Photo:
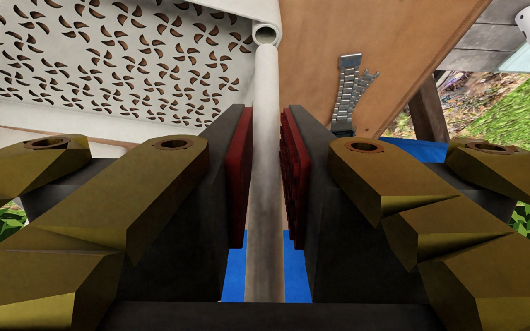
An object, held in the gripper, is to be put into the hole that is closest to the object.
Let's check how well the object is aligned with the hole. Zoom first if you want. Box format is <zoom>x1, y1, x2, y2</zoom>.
<zoom>210, 0, 370, 160</zoom>
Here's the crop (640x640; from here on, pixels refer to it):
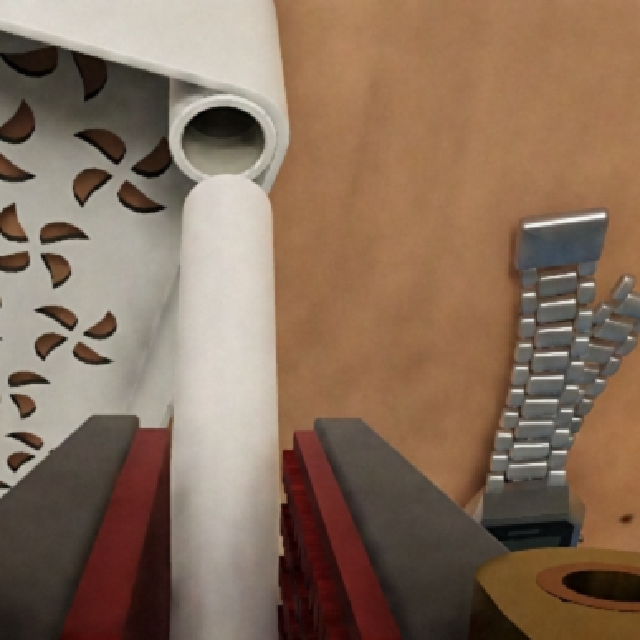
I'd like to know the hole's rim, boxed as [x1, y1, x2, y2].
[182, 108, 264, 178]
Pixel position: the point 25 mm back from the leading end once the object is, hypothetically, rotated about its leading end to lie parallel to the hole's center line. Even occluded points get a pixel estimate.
(229, 358)
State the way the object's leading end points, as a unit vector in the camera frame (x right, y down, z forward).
[0.01, -0.83, 0.56]
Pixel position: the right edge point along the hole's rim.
(264, 143)
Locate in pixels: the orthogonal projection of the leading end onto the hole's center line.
(224, 246)
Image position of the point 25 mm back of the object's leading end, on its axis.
(226, 335)
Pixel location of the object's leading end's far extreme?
(227, 252)
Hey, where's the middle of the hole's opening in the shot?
(223, 144)
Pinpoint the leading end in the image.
(227, 214)
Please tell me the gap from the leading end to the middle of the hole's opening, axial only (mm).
20.4
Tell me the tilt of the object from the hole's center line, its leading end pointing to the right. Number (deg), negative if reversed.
1
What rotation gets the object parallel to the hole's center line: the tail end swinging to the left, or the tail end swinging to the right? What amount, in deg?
1° right
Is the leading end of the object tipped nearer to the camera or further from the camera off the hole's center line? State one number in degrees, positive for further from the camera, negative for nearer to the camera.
9
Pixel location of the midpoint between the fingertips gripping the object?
(225, 544)
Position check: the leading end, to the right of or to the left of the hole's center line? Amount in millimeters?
0.4 mm right
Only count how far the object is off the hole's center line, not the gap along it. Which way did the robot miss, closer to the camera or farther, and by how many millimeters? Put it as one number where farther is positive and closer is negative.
-5.7 mm
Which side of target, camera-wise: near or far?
Near.
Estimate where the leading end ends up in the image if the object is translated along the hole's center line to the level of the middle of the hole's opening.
(225, 110)
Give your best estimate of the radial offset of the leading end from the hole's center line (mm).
5.8
